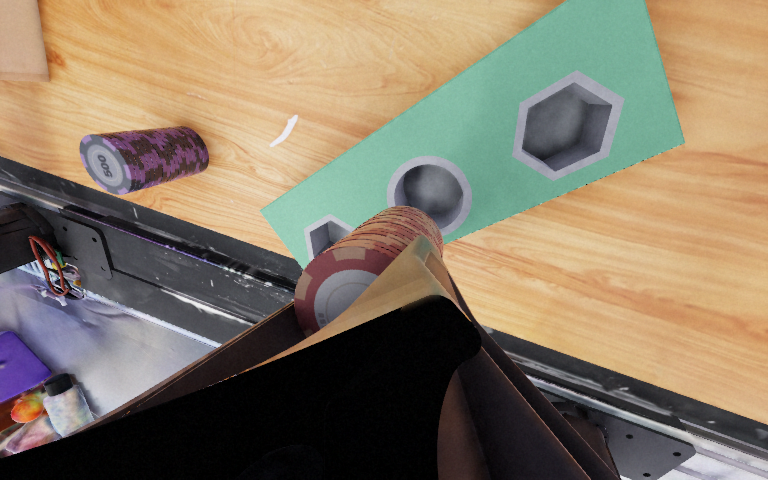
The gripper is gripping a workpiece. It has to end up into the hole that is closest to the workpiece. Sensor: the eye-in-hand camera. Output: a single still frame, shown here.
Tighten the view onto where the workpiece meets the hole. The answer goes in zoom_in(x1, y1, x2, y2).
zoom_in(300, 130, 520, 350)
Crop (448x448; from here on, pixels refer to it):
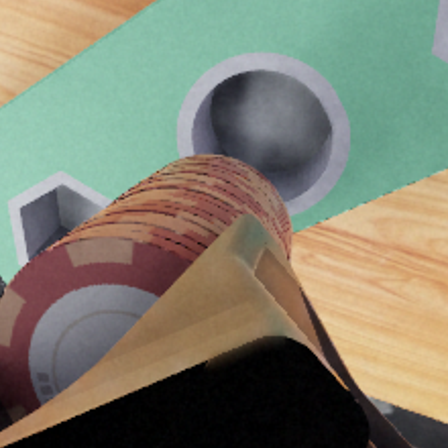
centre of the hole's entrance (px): [260, 141]
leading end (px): [209, 235]
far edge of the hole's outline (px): [235, 200]
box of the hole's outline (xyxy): [191, 69, 332, 205]
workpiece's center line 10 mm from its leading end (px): [201, 248]
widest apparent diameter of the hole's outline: 141 px
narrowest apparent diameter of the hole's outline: 135 px
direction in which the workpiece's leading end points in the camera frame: [0.24, -0.27, 0.93]
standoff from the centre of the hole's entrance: 40.8 mm
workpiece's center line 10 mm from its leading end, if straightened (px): [200, 255]
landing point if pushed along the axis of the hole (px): [235, 175]
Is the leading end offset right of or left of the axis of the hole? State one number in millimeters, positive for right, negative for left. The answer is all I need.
-3.0
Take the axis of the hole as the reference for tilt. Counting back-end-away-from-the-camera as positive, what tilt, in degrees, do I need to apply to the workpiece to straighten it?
10 degrees
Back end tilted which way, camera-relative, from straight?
Toward the camera.
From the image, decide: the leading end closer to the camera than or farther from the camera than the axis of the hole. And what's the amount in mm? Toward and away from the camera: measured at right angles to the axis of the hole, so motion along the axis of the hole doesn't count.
12.7 mm farther
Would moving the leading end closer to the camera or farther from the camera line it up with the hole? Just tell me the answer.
closer
